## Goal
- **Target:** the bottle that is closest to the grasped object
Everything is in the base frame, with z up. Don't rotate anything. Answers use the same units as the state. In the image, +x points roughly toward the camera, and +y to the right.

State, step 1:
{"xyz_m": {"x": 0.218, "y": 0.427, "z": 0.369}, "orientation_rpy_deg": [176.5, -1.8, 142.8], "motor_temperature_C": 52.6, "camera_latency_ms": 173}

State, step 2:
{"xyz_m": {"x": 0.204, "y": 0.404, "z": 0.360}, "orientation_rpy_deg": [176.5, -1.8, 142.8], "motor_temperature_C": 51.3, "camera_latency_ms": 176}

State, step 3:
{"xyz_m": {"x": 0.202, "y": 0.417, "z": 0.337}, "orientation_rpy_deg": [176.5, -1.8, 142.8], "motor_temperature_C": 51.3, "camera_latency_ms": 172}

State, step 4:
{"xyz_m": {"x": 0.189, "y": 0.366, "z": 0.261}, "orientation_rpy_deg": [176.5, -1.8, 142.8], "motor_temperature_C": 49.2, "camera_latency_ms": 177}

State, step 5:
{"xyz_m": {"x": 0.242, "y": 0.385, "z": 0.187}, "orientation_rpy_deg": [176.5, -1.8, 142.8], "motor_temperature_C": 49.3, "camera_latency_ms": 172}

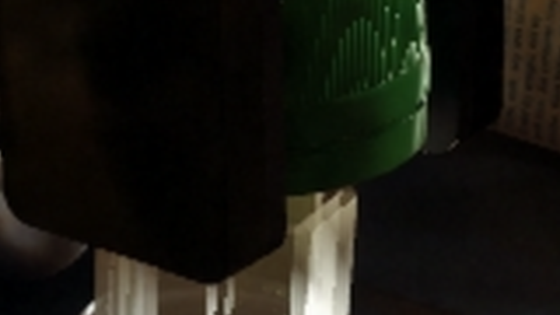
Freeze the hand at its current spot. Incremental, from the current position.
{"x": 0.000, "y": 0.000, "z": 0.000}
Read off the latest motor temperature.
49.3 C
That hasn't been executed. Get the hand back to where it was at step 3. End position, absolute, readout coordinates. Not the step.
{"x": 0.202, "y": 0.417, "z": 0.337}
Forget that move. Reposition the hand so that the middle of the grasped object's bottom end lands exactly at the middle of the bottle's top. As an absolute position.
{"x": 0.243, "y": 0.382, "z": 0.183}
